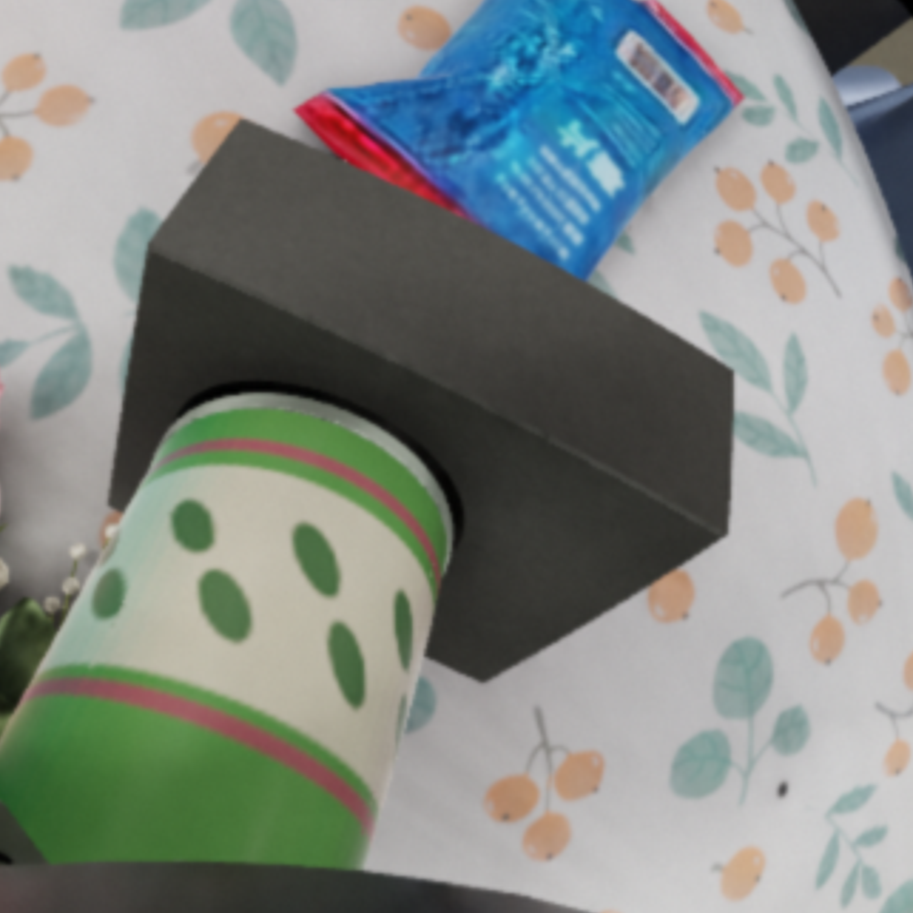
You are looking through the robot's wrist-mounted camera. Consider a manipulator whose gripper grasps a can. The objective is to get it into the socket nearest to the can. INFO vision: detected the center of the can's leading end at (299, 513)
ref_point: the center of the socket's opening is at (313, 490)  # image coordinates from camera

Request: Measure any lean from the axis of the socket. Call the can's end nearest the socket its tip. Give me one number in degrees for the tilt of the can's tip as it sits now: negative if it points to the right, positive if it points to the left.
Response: +2°

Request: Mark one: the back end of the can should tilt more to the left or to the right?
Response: left

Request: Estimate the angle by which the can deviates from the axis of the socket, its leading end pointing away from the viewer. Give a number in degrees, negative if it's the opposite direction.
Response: 9

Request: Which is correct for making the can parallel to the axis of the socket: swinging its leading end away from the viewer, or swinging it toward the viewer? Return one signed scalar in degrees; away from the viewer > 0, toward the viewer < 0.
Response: -9

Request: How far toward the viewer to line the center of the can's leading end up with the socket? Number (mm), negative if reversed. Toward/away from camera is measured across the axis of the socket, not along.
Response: -5.6

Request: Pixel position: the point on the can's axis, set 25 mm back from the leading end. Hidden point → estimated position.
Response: (263, 606)

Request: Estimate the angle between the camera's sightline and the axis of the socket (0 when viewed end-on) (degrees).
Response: 58°

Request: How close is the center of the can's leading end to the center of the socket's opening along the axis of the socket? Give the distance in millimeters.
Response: 10.3 mm

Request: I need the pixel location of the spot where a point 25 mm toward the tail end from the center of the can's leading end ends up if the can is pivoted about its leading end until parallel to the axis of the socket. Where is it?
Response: (255, 613)

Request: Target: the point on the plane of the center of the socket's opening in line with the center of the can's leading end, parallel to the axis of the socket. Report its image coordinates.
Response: (315, 476)

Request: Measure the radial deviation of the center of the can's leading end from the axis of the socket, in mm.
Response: 5.7 mm
